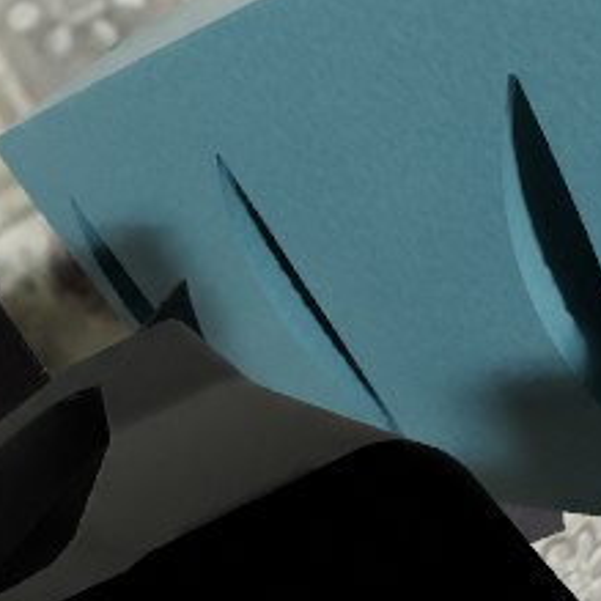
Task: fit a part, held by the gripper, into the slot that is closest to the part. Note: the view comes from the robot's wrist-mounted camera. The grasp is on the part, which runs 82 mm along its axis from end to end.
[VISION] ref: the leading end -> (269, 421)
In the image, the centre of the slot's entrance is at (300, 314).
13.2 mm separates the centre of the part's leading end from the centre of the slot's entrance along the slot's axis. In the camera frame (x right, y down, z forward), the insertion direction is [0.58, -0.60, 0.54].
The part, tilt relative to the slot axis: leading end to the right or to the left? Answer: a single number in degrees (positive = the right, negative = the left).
-5

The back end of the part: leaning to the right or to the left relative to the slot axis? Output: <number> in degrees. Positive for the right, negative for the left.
5

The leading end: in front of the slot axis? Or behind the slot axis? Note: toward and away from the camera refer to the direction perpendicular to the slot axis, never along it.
Behind

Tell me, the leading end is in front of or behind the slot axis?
Behind

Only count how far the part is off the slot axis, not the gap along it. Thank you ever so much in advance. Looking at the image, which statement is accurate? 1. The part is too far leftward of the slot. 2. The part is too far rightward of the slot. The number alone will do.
2

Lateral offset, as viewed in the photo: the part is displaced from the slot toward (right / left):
Right

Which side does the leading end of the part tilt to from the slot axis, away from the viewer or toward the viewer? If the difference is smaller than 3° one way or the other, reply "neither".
Away
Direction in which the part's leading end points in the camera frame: [0.48, -0.58, 0.66]
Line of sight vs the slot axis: 60°
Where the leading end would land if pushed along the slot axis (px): (321, 355)
